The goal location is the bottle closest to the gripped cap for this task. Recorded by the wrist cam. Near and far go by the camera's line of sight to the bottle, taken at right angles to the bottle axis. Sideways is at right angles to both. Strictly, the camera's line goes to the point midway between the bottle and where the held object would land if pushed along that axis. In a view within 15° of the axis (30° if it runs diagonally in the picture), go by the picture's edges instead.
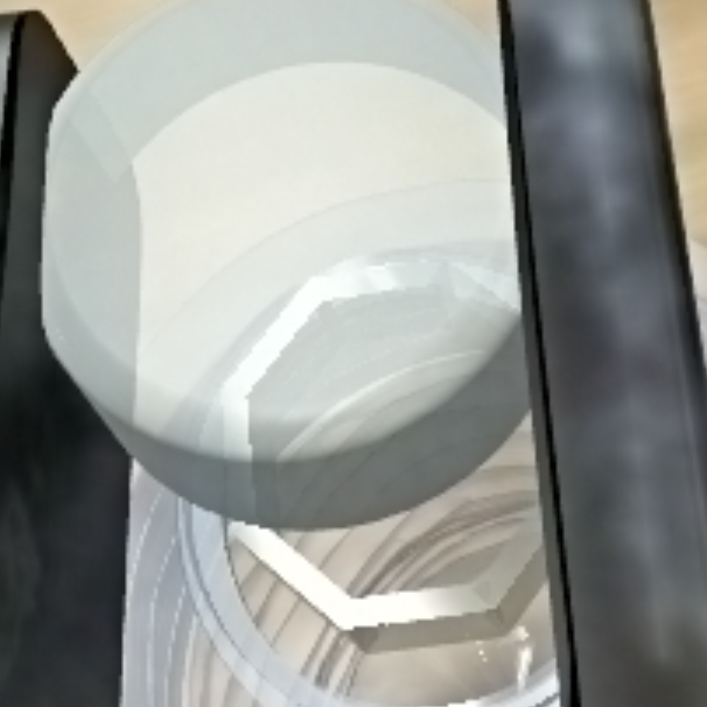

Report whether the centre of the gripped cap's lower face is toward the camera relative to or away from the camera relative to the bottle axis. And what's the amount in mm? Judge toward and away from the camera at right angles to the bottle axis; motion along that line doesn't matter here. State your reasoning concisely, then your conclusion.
Leading end at (318, 278), bottle at (396, 435)
Gap along the axis ≈ 10.6 mm
Pushed straight on, it lands at (350, 342)
Its miss has a component of 103.6 px away from the camera
Scale that way ≈ 18.0 px/mm
Offset = 103.6 / 18.0 = 5.8 mm
=> 5.8 mm away
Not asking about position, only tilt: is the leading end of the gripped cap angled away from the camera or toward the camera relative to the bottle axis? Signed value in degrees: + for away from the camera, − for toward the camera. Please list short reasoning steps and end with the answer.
Leading end at (318, 278)
10 mm back along its center line: (282, 189)
If it were straight, that would be at (281, 206)
The difference has a component of 14.6 px away from the camera
At about 19.85 px/mm, that's 14.6 / 19.85 = 0.7 mm
Its top leans asin(0.7 / 10) = 4° that way, so its leading end points toward the camera
=> -4
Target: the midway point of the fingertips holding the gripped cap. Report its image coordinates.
(295, 71)
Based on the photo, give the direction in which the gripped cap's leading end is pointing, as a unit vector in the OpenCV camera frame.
[0.18, 0.59, 0.79]
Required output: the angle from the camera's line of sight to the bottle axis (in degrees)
17
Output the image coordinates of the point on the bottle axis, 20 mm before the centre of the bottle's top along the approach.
(337, 316)
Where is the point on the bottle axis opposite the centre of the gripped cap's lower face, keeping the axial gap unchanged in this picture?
(367, 377)
